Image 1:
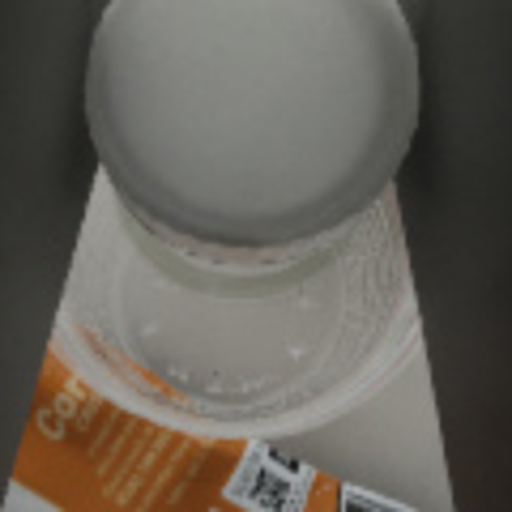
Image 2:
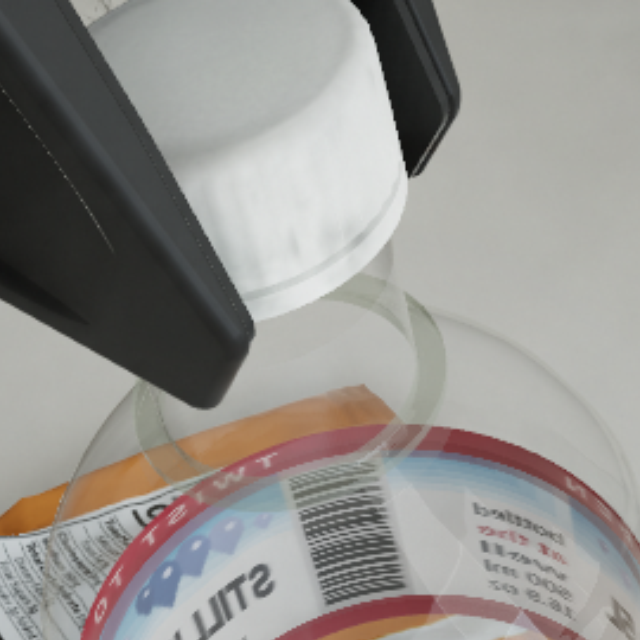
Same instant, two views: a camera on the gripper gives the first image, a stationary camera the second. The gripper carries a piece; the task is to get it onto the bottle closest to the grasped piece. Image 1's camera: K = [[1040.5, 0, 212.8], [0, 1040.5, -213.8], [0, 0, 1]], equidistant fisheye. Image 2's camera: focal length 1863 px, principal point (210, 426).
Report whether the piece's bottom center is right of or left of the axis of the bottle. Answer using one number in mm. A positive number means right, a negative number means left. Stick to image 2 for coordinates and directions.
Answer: +0.3
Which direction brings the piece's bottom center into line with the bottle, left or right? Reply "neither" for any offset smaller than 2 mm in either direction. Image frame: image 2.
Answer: neither
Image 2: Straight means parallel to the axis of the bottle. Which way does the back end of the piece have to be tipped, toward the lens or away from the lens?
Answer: Toward the lens
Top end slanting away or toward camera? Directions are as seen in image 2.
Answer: away
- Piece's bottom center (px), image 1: (249, 118)
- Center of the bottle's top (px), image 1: (242, 169)
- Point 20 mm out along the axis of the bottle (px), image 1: (248, 127)
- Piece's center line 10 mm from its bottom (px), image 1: (252, 92)
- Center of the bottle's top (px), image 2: (285, 377)
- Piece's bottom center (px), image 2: (240, 209)
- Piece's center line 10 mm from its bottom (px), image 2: (210, 114)
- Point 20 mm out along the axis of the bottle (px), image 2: (237, 215)
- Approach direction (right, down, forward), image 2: [0.23, 0.66, 0.71]
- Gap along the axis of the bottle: 20.9 mm
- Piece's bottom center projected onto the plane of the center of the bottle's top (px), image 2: (290, 379)
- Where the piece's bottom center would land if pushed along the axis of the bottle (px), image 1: (243, 165)
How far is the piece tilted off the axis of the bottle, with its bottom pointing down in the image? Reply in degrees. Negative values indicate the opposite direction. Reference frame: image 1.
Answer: -1.6
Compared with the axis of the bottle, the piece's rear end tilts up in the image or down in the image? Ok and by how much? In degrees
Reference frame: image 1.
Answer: 1.6° down
